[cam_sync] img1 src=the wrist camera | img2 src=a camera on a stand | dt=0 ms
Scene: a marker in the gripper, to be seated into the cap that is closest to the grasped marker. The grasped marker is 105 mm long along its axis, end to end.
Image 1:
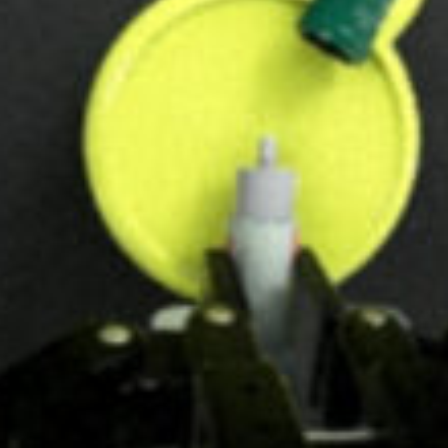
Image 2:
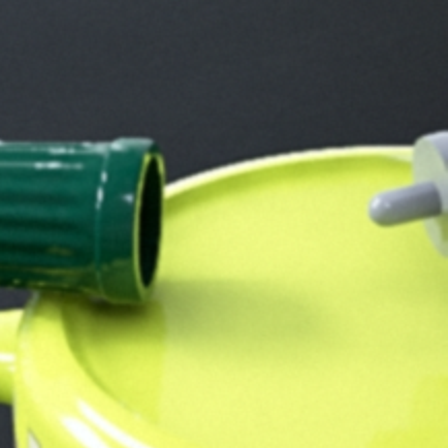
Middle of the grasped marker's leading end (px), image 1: (268, 135)
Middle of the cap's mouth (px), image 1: (327, 48)
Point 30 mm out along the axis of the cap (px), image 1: (264, 160)
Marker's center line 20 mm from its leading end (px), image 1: (264, 223)
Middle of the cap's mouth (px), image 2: (150, 222)
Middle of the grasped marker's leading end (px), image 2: (368, 214)
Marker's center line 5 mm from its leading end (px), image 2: (412, 203)
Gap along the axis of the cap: 24.6 mm
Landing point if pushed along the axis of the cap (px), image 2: (143, 202)
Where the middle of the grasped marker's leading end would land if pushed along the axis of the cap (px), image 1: (321, 40)

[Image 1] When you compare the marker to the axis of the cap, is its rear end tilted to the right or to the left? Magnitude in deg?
27° right

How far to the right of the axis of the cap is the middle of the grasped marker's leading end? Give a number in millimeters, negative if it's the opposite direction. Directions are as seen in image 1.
-2.0

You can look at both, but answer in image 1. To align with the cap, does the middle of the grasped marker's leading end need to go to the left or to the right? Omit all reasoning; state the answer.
Right

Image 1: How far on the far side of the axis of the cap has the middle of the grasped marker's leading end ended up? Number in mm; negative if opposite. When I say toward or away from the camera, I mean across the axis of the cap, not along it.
-4.6

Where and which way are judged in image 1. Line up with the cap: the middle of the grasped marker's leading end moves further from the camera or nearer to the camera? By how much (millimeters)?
4.6 mm further

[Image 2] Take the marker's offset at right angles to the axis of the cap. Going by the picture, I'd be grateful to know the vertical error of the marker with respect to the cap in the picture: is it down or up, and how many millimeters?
Up, 2.1 mm

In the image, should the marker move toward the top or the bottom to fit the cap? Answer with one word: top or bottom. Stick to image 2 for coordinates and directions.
bottom
